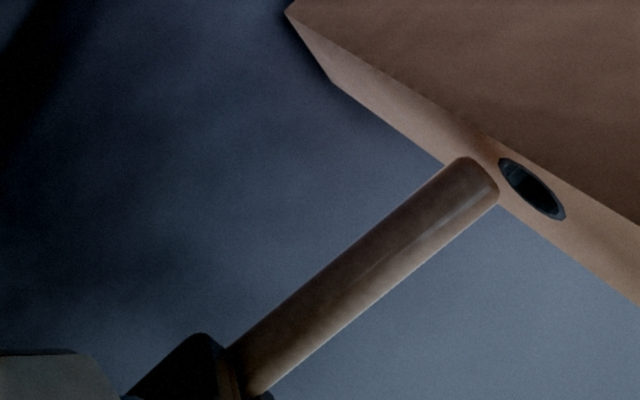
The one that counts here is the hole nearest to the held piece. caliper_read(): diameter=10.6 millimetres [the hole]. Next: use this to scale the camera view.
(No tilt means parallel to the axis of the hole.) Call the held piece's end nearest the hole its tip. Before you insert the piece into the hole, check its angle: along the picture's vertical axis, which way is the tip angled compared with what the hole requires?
Down
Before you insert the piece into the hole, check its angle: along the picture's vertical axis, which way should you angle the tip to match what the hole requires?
Up
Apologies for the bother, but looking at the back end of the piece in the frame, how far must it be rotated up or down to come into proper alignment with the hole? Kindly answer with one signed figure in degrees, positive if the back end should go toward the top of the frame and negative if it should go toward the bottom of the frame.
-3°
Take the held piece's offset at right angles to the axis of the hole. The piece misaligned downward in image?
No
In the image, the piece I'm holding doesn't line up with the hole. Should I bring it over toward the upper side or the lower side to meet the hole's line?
lower
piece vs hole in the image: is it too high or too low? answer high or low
high
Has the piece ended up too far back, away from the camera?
Yes
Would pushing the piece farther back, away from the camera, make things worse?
Yes
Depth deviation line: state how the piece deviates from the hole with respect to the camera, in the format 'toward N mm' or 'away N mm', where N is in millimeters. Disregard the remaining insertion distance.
away 1.1 mm
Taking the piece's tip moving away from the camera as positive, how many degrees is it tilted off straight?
-2°
